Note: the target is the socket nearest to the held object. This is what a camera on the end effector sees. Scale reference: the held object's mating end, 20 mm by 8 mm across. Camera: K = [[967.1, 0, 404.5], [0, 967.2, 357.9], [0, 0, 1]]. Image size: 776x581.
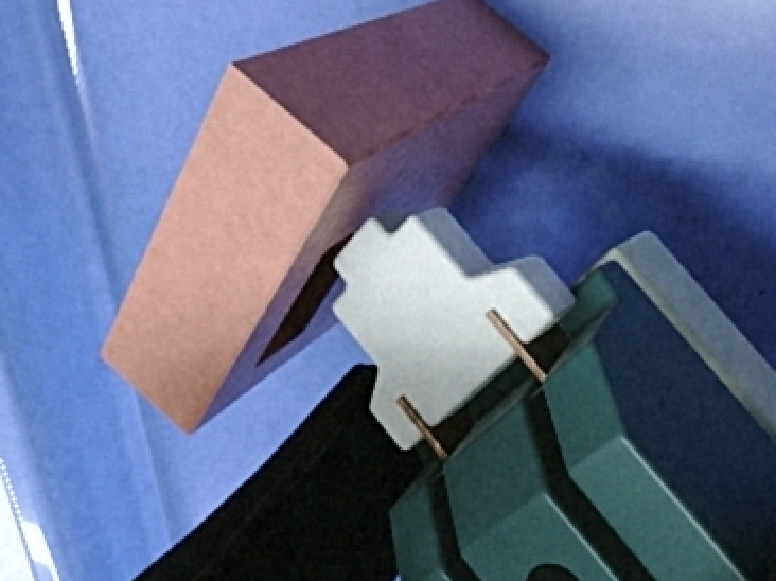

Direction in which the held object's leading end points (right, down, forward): [-0.63, -0.77, 0.14]
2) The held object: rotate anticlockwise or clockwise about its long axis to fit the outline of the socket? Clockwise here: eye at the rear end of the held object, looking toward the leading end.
Anticlockwise
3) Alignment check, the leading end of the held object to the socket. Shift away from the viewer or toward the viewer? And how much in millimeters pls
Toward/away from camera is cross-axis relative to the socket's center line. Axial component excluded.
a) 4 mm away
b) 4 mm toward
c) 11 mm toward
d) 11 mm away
d
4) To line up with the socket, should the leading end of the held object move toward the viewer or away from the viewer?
Away
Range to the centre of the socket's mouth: 14.4 cm
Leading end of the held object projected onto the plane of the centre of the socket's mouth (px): x=354, y=223
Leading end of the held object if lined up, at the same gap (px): x=323, y=305
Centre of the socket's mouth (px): x=312, y=295
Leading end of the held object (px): x=366, y=234
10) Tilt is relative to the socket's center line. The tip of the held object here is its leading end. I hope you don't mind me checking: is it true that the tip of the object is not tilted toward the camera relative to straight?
Yes
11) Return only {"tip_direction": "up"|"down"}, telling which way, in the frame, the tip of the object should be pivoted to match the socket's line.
{"tip_direction": "down"}
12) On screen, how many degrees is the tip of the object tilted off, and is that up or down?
10°, up
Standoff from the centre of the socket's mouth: 2 mm
